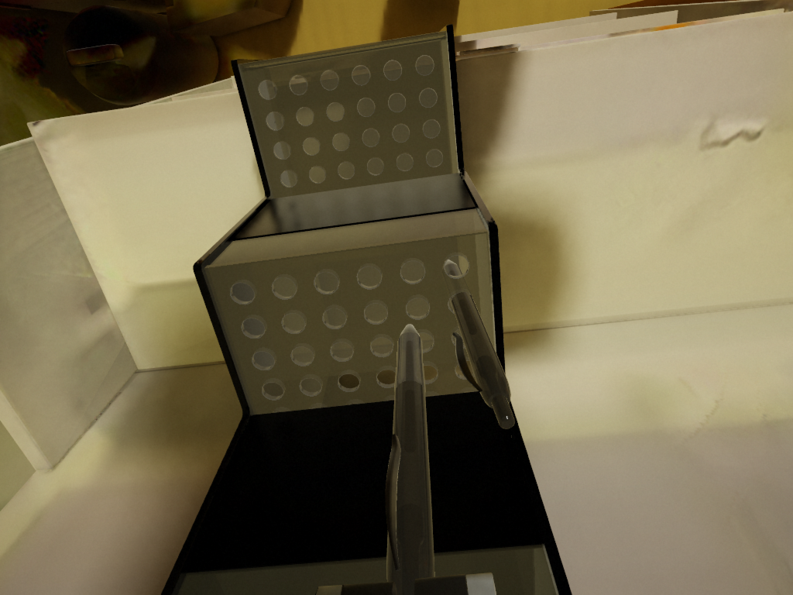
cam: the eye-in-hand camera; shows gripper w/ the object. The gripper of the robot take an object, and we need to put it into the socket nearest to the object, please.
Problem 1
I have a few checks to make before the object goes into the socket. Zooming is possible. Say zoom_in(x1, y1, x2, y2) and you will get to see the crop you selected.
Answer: zoom_in(350, 290, 450, 390)
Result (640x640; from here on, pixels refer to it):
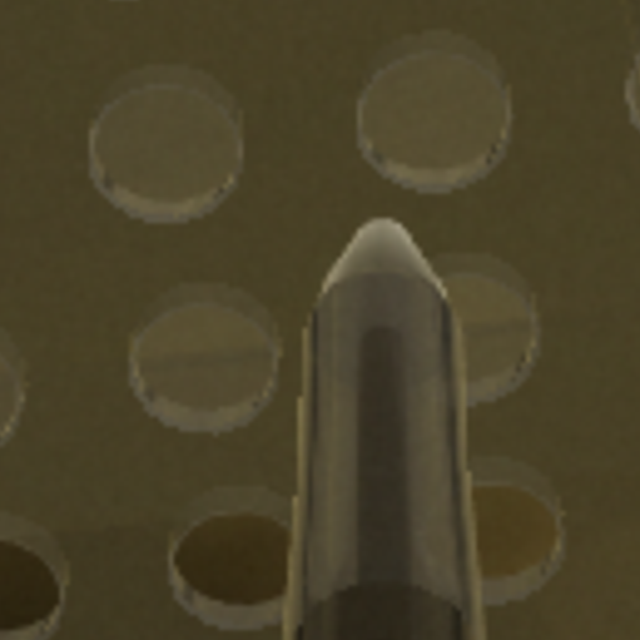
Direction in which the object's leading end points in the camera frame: [0.02, -0.36, 0.93]
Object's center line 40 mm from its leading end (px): [383, 525]
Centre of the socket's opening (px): [433, 122]
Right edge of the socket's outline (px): [507, 120]
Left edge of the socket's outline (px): [360, 124]
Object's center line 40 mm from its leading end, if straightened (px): [388, 581]
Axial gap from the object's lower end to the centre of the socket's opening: 15.9 mm
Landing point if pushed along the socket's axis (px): [380, 130]
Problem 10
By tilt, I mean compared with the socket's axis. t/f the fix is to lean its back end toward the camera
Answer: false
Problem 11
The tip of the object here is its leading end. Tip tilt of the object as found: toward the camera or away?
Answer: As found, the tip is tilted 5.6° away from the camera.
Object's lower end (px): [382, 237]
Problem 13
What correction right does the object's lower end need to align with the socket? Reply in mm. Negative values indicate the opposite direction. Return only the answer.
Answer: 4.0
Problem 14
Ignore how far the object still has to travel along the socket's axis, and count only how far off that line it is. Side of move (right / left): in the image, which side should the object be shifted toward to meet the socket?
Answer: Right
